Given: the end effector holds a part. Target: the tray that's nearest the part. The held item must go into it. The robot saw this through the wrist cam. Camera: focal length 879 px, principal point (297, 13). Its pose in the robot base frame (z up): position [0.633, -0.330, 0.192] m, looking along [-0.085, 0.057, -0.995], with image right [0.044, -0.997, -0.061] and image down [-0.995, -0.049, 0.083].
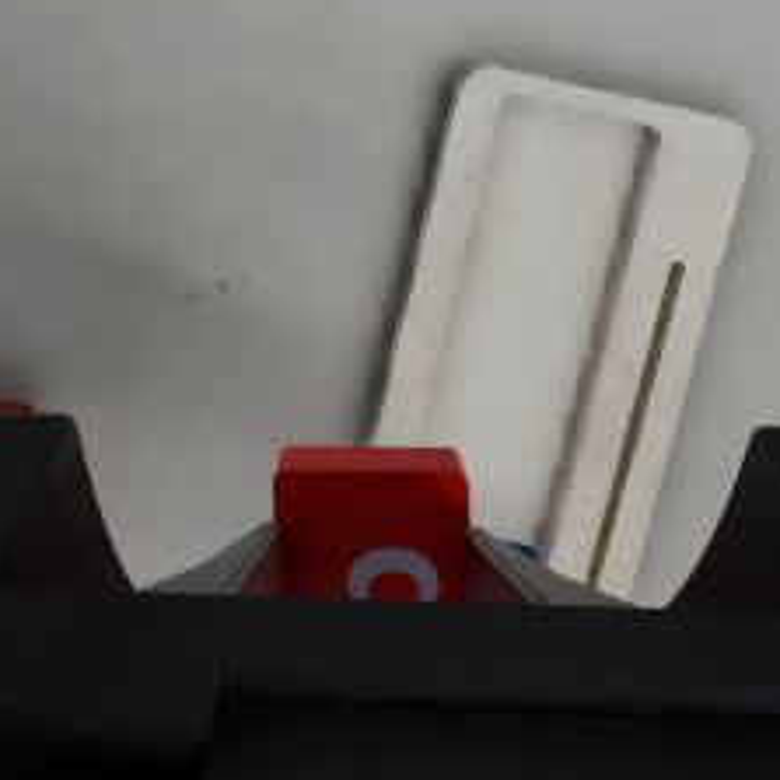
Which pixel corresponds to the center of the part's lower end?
(371, 540)

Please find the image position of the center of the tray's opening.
(523, 342)

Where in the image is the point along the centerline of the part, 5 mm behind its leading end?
(372, 557)

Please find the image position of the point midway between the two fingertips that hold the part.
(364, 547)

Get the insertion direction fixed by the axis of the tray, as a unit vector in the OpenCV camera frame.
[0.06, -0.08, 0.99]

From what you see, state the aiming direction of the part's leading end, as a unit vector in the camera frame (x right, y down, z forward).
[0.06, 0.04, 1.00]

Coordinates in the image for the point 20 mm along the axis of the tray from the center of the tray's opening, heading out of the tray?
(543, 390)

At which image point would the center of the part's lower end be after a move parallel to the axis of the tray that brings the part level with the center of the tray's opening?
(366, 408)

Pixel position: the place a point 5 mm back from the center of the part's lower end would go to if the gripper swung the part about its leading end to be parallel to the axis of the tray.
(371, 561)

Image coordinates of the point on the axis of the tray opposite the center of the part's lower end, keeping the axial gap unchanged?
(572, 459)

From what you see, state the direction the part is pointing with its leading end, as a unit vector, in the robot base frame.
[-0.13, 0.00, -0.99]

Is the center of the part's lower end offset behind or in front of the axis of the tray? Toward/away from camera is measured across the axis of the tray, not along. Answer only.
behind

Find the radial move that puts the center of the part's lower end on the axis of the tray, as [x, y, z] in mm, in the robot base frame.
[17.2, -32.5, 0.0]

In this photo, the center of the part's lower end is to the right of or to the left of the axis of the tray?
left

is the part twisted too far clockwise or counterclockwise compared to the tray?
counterclockwise

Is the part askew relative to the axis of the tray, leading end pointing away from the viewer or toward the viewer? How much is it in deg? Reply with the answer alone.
7° away

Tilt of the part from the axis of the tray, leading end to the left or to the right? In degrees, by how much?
2° left

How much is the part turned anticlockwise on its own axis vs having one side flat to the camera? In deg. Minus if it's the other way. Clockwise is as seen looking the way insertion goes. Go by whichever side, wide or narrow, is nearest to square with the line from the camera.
-1

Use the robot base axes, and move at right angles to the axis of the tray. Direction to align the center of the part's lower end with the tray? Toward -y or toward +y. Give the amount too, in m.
0.0325 m -y

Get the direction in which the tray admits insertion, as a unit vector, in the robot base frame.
[0.00, 0.00, -1.00]

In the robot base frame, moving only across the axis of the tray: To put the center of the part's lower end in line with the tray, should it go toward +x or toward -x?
+x
